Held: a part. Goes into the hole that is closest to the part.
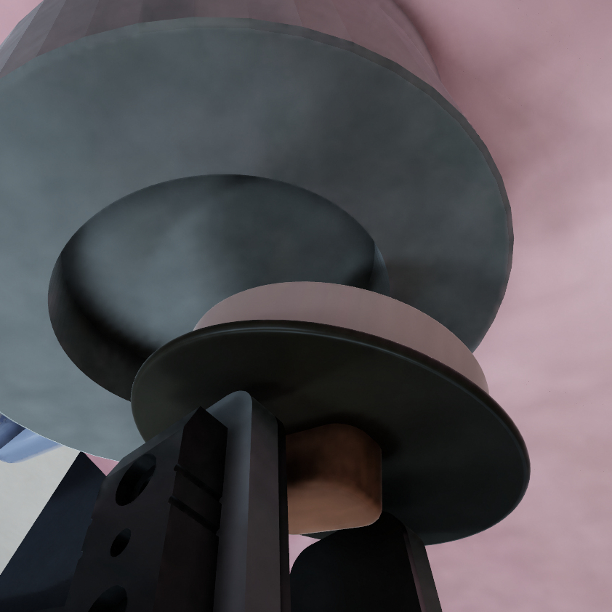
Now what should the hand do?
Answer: Tilt the part's rear end 19° to the right, pivoting on its leading end. Move the part 17.2 mm to the left and 3.9 mm nearer to the camera. Then slide it straight in.
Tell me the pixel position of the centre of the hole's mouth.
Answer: [224, 318]
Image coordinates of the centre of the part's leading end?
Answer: [331, 386]
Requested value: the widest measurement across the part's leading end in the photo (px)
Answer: 304 px
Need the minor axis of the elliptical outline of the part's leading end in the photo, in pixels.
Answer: 177 px
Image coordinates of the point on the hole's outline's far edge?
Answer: [243, 415]
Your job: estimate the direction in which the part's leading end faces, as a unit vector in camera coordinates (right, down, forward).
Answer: [0.23, -0.69, 0.69]
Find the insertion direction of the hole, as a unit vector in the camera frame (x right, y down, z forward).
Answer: [-0.09, -0.66, 0.74]
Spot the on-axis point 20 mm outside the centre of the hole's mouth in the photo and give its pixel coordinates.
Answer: [227, 409]
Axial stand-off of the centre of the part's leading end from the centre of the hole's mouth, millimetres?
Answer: 15.2 mm
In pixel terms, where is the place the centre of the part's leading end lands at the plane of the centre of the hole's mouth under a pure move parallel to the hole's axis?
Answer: [318, 321]
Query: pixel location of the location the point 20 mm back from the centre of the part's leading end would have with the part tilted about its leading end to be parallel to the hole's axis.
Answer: [353, 498]
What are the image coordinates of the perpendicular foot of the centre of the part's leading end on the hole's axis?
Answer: [226, 384]
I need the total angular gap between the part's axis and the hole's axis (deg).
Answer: 19°
